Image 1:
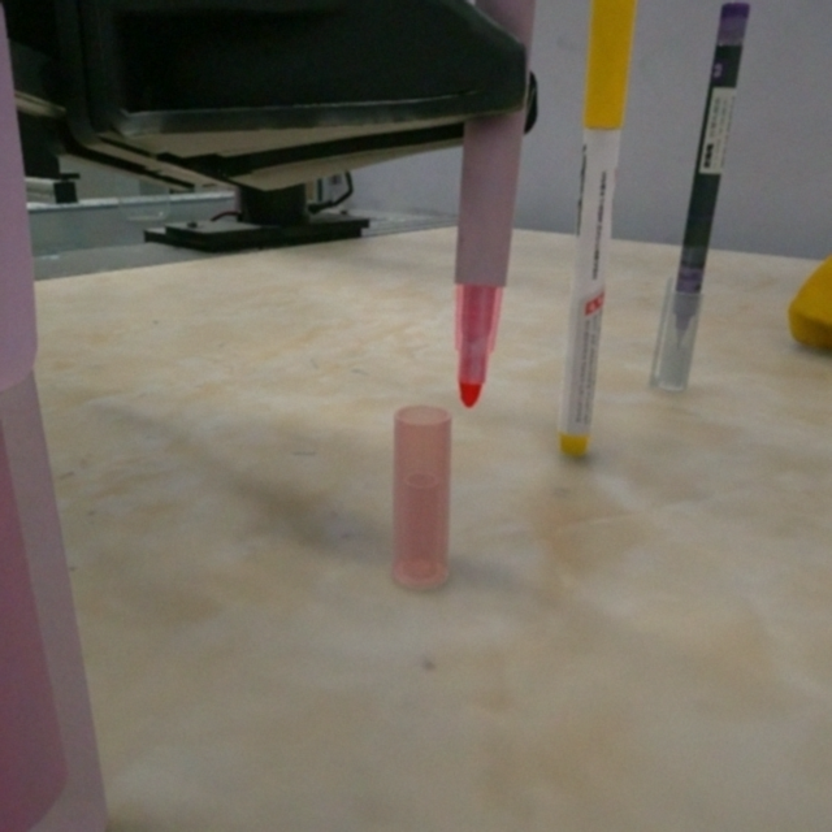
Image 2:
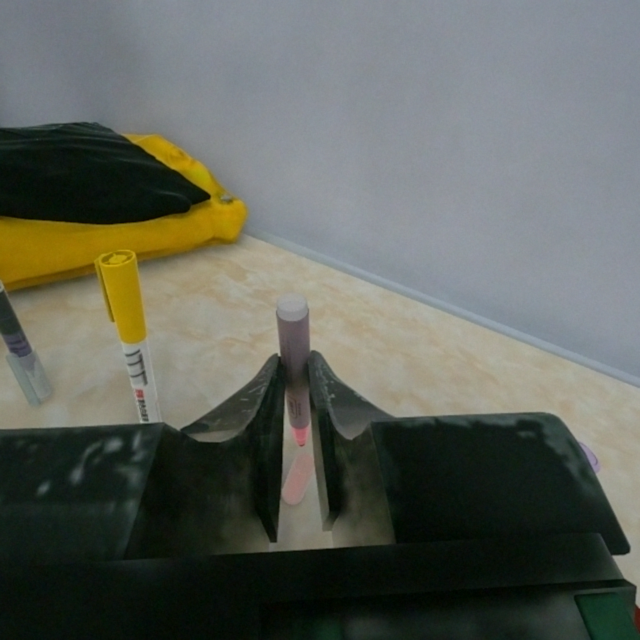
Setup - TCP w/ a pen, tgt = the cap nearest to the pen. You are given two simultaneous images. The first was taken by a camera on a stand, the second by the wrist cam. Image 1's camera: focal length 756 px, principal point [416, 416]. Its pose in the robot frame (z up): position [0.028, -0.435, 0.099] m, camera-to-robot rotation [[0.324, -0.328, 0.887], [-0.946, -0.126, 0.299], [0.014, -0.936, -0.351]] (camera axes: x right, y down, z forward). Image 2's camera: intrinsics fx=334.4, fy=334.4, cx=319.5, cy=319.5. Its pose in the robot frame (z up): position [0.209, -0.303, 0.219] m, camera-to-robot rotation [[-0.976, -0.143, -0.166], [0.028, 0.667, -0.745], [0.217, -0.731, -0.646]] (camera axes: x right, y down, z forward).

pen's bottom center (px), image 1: [468, 408]
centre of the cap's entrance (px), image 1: [423, 414]
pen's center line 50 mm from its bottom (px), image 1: [490, 169]
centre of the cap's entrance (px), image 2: [304, 463]
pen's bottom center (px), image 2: [301, 445]
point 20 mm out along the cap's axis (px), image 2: [312, 445]
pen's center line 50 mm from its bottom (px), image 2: [297, 392]
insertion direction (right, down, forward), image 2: [-0.22, 0.73, 0.65]
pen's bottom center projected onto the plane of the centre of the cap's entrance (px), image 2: [300, 446]
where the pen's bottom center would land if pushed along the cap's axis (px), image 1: [468, 416]

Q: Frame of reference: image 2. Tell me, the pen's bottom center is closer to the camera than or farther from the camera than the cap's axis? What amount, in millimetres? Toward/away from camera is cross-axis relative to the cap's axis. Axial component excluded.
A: farther, 8.3 mm

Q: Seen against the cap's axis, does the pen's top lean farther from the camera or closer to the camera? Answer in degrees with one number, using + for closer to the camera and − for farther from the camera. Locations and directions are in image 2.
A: 5

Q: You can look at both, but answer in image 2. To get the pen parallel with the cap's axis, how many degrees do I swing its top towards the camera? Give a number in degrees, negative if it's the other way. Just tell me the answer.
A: -5

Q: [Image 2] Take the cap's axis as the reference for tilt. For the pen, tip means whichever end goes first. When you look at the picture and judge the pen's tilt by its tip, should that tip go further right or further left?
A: The tip should go further left.

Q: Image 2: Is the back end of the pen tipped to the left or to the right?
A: left
